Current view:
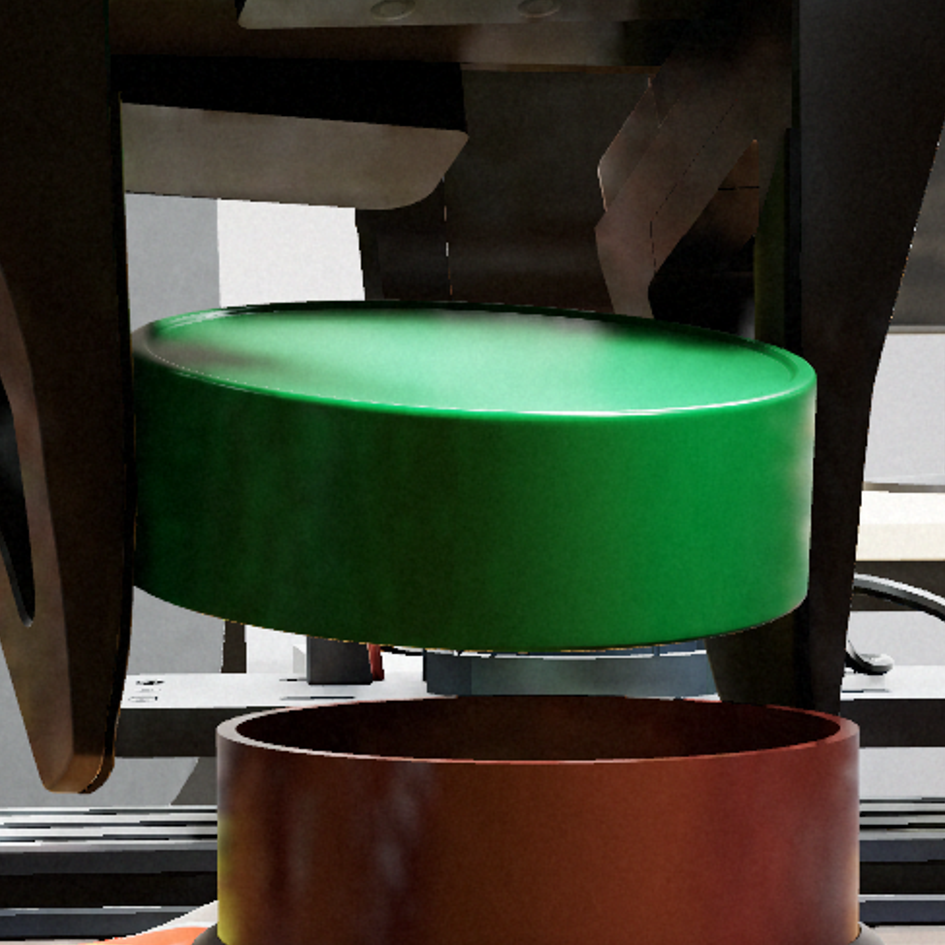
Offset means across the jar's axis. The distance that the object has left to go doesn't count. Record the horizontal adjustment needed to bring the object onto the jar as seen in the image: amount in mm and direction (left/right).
7.2 mm right
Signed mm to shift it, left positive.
-7.2 mm
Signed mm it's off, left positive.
7.2 mm
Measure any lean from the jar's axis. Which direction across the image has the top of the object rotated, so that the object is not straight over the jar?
Right
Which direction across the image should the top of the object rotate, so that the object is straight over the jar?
Left
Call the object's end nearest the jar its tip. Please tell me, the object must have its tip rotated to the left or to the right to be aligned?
To the right.
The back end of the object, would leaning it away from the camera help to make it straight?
Yes
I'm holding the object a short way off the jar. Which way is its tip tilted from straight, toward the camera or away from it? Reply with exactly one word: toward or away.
away
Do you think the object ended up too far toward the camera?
No
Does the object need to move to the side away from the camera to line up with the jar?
No
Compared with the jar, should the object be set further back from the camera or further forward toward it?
Further forward
